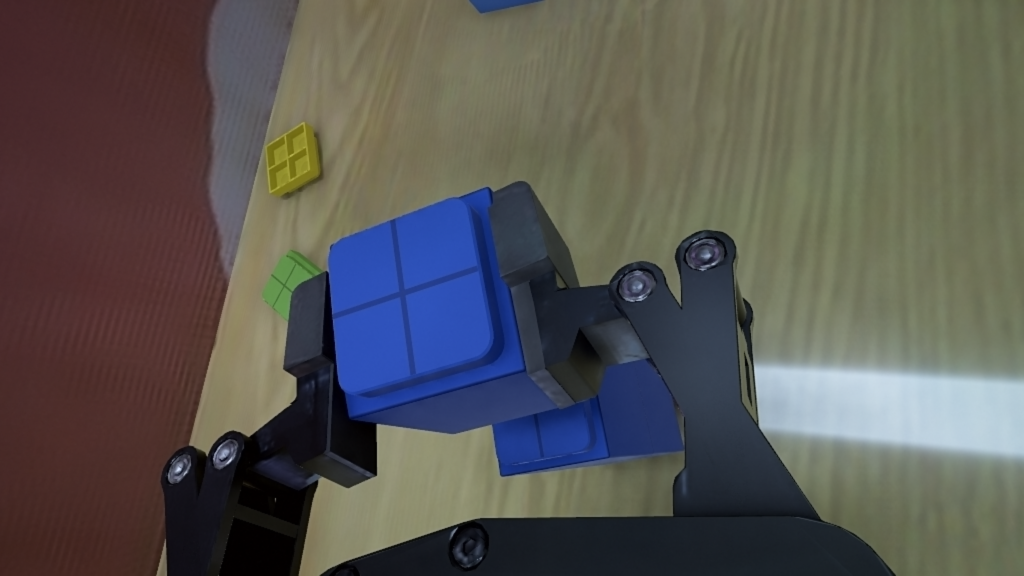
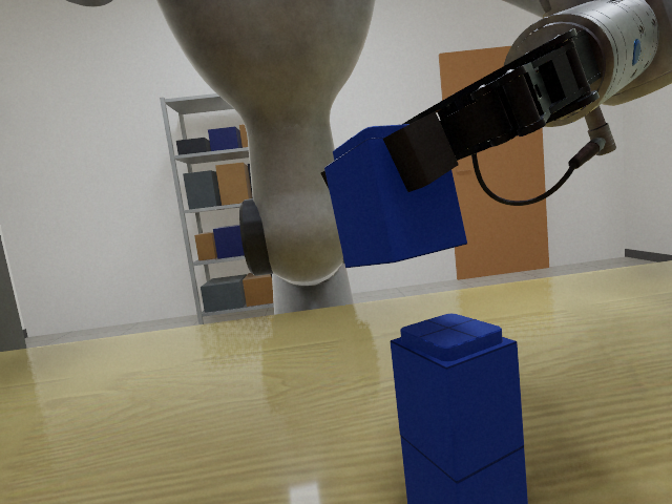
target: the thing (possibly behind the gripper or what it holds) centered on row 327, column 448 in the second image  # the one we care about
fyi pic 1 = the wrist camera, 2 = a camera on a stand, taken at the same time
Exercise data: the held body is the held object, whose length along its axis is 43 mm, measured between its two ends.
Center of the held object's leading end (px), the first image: (504, 345)
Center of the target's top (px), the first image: (533, 405)
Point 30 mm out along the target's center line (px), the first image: (470, 400)
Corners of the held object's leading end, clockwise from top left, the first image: (430, 299), (557, 258), (590, 399), (450, 435)
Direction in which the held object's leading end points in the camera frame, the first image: [0.35, 0.27, 0.89]
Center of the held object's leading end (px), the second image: (403, 256)
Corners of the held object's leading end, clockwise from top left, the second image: (344, 268), (410, 252), (468, 243), (394, 262)
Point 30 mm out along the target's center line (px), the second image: (441, 244)
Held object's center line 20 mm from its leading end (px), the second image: (391, 201)
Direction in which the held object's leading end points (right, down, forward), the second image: [0.21, 0.98, 0.01]
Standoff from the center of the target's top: 26.9 mm
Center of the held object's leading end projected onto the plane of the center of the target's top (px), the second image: (410, 329)
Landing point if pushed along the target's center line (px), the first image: (556, 358)
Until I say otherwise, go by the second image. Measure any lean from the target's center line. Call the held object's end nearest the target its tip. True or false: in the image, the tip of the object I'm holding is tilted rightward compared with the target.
True
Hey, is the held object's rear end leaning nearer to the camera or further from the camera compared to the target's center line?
Further
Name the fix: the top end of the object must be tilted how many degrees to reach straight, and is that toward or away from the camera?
5.6 degrees toward the camera
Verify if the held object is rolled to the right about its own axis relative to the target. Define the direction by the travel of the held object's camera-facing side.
Yes
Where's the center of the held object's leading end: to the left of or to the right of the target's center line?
Left
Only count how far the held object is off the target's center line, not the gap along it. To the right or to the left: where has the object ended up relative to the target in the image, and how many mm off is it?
To the left, 13.3 mm
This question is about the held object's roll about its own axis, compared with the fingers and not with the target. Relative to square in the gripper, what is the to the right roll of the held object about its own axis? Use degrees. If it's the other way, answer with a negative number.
-5.9
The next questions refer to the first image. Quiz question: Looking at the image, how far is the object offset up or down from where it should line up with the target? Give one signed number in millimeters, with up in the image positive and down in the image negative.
+12.6 mm
